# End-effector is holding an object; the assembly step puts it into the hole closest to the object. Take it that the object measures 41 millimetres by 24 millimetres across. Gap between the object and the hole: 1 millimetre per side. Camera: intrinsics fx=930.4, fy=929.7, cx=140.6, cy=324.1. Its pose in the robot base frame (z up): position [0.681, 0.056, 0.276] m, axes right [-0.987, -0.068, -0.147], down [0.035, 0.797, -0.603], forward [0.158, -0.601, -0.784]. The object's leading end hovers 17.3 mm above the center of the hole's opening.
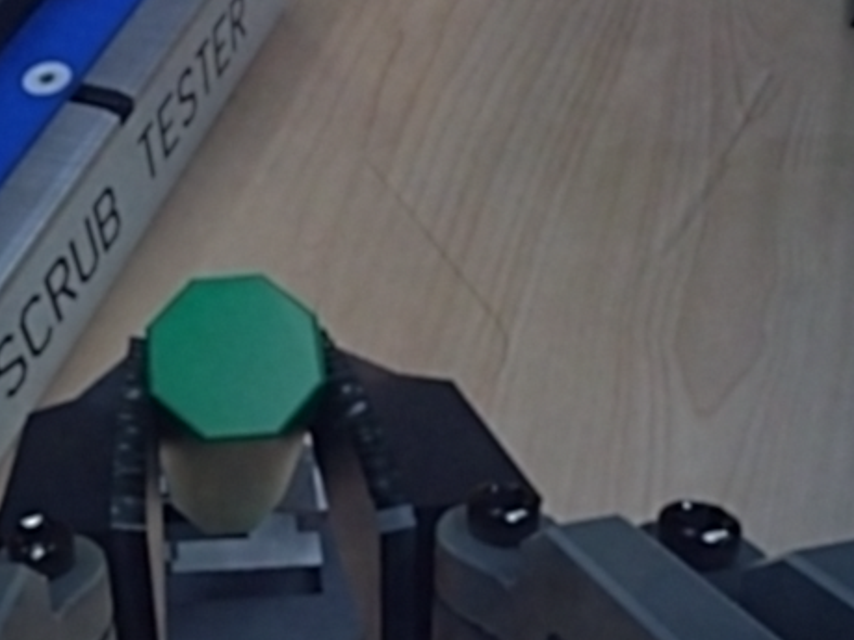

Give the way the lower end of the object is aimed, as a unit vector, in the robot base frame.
[0.09, -0.28, -0.96]
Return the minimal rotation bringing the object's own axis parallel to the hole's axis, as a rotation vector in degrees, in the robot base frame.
[16, 5, 0]
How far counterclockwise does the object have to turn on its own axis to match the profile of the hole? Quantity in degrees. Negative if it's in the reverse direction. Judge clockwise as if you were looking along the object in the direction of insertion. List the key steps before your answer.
Across its lower end, its midline runs from [135, 522] to [315, 511]
Matched to the hole, that would run from [135, 521] to [315, 513]
So it's rolled about 1° counterclockwise
So: -1
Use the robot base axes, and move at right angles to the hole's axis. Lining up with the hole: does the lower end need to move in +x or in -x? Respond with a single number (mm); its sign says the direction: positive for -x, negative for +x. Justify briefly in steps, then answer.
Move right ≈ -0.7 mm, along [-0.98, -0.17, 0.00]
Move away from the camera ≈ 0.5 mm, along [0.17, -0.98, 0.00]
x: -0.7 × -0.98 + 0.5 × 0.17 = 0.8 mm
So: -0.8
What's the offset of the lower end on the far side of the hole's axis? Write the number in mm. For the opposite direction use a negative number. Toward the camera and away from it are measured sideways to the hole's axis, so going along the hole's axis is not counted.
-0.5
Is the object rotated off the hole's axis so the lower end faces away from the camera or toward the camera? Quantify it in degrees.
Away, 17°
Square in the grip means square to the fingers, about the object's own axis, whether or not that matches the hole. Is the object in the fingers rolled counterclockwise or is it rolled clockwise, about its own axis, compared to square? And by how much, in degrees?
Clockwise, 1°
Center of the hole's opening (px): [227, 547]
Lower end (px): [224, 517]
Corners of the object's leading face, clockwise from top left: [133, 471], [309, 459], [321, 565], [138, 576]
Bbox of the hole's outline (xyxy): [139, 492, 323, 604]
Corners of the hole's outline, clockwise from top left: [139, 504], [310, 492], [323, 593], [139, 604]
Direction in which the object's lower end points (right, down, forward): [0.07, 0.36, 0.93]
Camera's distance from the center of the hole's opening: 23.4 cm
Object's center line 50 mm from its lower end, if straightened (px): [204, 398]
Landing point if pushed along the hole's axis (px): [230, 548]
